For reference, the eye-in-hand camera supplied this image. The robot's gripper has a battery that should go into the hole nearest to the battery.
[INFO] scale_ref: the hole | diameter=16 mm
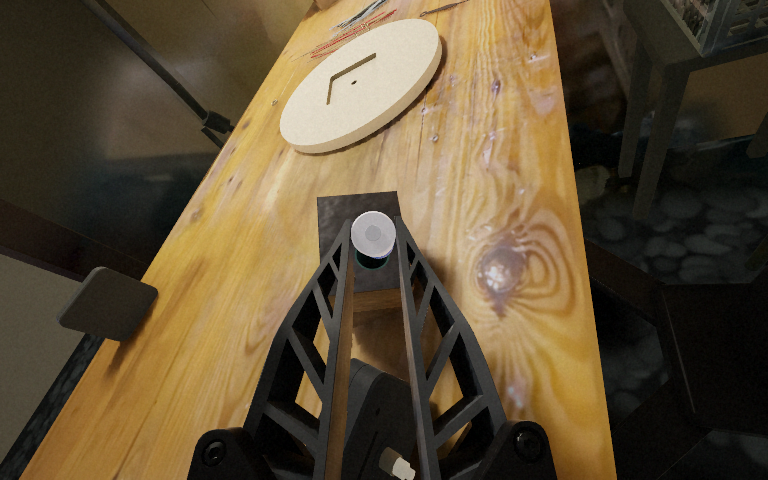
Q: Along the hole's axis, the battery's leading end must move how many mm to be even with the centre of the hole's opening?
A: 12.2 mm
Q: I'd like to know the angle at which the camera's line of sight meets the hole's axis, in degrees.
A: 24.6 deg
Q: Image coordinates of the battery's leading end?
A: (378,243)
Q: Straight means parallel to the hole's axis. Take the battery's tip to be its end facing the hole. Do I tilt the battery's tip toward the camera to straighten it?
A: Yes.
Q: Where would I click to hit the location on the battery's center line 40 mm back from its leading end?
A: (374,235)
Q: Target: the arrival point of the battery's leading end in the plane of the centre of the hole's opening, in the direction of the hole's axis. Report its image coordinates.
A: (377,254)
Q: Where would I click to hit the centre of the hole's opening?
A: (372,254)
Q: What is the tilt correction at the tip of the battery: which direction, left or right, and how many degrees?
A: Left, 2.8°
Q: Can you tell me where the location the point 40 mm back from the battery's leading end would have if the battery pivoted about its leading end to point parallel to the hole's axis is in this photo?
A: (382,193)
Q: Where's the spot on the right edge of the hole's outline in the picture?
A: (388,255)
